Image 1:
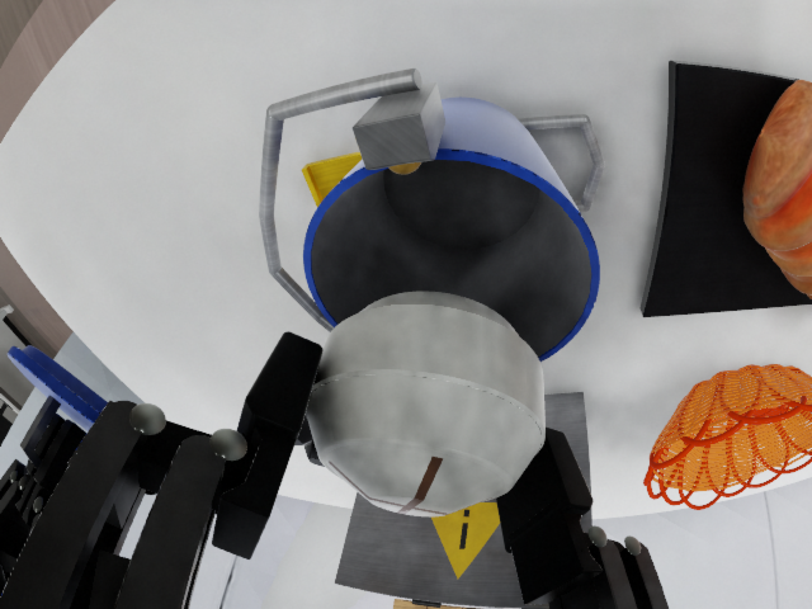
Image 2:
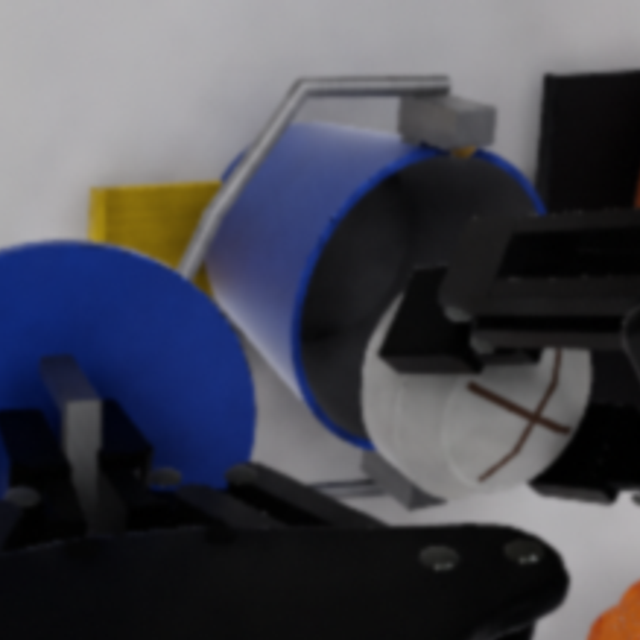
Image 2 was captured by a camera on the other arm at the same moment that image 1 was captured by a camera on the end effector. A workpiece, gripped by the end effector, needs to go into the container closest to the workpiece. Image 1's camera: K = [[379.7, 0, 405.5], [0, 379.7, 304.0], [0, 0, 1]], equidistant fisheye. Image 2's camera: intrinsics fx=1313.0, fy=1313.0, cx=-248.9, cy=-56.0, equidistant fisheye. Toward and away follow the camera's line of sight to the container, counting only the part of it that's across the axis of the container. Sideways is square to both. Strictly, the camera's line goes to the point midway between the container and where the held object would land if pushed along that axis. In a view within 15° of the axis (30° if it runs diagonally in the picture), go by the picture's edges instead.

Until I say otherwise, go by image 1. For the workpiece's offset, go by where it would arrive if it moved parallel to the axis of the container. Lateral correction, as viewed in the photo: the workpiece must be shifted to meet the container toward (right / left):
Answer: Right
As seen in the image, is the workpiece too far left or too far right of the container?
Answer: Too far left
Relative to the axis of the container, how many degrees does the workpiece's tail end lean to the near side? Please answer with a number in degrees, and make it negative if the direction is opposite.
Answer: -1.3
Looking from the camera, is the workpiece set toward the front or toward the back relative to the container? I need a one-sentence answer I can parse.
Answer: It is set toward the back.
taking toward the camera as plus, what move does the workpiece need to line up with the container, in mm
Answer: +7.7 mm
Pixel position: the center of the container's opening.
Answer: [447, 294]
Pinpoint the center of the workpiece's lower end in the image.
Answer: [435, 350]
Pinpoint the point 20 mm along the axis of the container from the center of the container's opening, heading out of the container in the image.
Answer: [436, 369]
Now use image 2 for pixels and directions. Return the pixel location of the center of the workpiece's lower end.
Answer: [439, 353]
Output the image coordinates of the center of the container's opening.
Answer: [431, 303]
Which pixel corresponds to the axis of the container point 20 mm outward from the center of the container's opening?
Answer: [484, 334]
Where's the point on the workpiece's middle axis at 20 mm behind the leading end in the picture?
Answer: [493, 390]
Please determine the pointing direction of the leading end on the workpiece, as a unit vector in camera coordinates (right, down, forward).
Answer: [-0.06, -0.07, 1.00]
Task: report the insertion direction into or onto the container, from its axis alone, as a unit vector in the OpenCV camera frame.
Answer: [-0.06, -0.05, 1.00]
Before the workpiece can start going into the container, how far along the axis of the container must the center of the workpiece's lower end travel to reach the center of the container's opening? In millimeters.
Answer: 9.6 mm
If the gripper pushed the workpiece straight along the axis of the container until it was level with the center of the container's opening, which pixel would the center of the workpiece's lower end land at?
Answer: [415, 338]
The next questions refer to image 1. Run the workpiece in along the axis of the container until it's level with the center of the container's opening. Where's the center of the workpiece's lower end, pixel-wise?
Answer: [440, 317]
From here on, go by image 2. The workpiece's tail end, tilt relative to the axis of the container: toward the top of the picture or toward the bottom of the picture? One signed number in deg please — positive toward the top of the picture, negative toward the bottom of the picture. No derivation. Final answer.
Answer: -1.2
